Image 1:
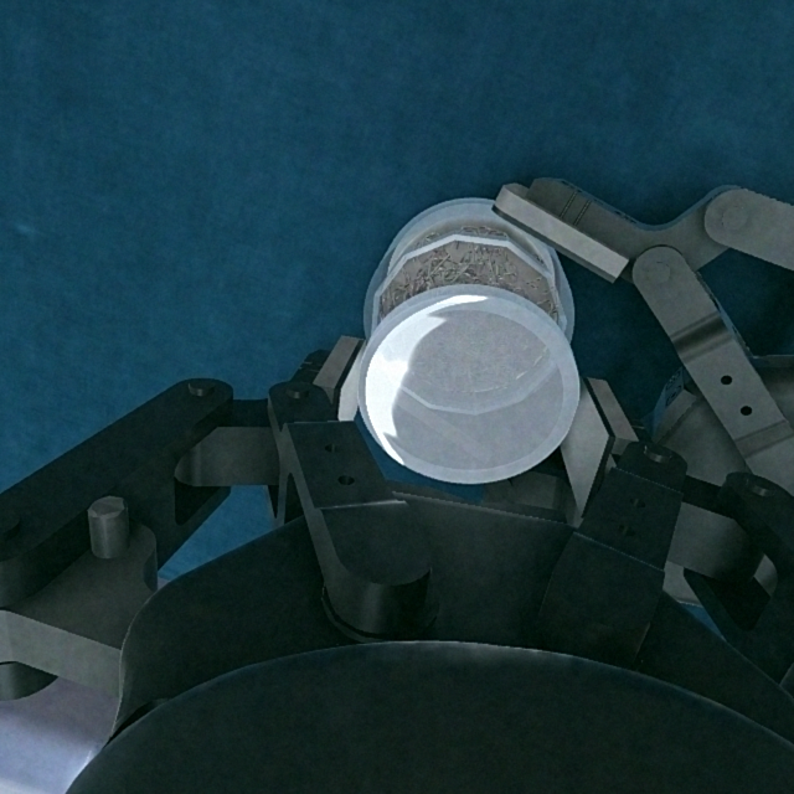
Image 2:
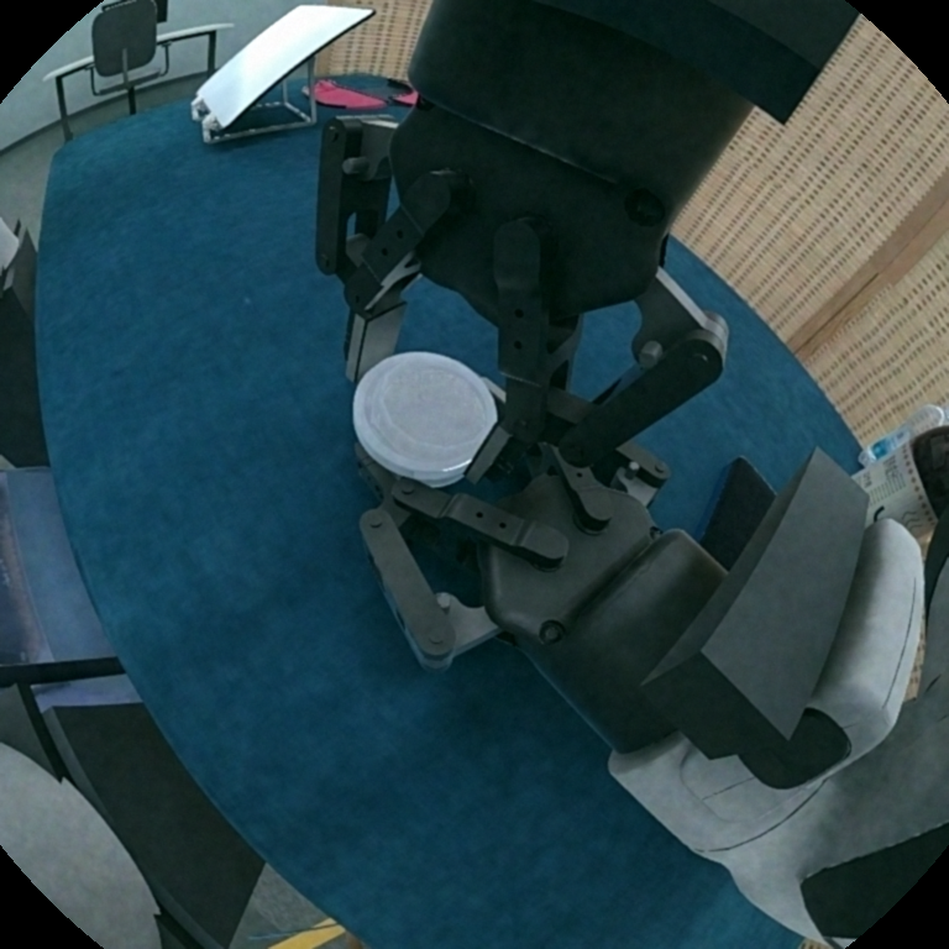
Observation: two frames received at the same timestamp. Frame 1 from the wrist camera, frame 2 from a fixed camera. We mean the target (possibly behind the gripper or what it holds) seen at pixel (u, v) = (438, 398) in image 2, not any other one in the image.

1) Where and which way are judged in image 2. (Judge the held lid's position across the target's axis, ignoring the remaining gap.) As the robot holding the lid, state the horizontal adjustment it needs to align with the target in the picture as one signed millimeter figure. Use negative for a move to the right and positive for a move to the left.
-3.6 mm
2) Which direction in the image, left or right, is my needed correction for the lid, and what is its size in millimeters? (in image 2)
Right, 3.6 mm
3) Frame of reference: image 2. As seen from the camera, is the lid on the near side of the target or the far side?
near
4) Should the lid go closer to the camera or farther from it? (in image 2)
Farther
